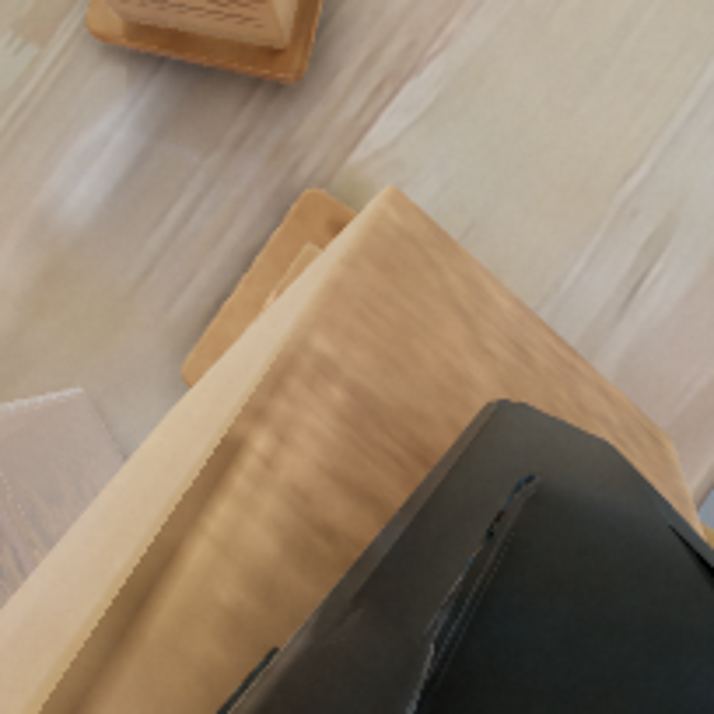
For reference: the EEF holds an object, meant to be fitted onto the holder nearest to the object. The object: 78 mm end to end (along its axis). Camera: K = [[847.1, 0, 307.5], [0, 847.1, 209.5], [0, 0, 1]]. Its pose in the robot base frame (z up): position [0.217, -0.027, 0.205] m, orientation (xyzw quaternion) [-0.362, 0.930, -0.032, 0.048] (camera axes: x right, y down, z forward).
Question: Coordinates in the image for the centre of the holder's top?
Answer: [329, 367]
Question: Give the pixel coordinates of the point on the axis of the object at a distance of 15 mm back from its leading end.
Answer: [384, 498]
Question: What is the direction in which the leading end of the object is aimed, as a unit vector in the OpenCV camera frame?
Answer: [0.23, -0.24, 0.94]
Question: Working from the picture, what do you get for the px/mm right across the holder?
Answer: 5.9
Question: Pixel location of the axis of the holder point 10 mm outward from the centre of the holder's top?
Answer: [327, 372]
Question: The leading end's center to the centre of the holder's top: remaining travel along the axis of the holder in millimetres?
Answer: Hard to tell from nearly end-on: probably 40 to 55 mm. A look from the side would help.
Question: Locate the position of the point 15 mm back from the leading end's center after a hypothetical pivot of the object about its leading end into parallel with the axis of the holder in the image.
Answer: [410, 450]
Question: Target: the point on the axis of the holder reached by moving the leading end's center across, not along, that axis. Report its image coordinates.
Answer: [315, 399]
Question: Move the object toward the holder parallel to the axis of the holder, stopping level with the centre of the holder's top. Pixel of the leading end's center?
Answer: [391, 386]
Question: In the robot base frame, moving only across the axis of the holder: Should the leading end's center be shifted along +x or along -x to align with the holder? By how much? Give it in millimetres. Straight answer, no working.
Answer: +x, 10 mm
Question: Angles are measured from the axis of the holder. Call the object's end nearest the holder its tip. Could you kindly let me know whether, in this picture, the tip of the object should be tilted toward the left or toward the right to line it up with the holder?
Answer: The tip should be tilted toward the left.
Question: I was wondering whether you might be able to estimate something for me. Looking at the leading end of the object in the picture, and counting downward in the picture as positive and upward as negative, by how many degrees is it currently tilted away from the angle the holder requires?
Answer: -19°
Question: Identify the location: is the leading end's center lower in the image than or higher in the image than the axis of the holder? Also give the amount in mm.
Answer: Lower, 3 mm
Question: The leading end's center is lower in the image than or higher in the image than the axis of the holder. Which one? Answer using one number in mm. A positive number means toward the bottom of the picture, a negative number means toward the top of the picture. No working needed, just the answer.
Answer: 3
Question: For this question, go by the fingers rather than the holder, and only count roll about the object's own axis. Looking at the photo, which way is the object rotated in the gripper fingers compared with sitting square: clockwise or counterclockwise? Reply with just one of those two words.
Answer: clockwise
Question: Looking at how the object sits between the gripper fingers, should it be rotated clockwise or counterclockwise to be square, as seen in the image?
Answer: Counterclockwise
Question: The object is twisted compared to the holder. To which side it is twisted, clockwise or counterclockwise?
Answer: Clockwise
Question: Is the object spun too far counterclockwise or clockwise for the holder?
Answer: Clockwise
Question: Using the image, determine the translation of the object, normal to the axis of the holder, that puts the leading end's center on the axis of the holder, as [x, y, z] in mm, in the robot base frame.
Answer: [9.8, 4.8, 0.0]
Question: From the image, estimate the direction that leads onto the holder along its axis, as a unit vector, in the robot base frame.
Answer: [0.00, 0.00, -1.00]
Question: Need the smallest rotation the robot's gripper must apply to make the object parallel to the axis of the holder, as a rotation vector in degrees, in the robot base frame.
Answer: [21, 6, 0]
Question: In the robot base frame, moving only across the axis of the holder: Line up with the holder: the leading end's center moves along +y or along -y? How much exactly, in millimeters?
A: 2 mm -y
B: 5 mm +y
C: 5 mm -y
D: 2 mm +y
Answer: B
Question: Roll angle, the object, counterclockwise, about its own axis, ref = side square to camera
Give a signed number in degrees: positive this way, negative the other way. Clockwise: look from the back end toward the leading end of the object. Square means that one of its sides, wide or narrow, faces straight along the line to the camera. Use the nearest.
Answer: -29
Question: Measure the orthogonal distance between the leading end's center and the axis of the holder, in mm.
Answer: 11 mm
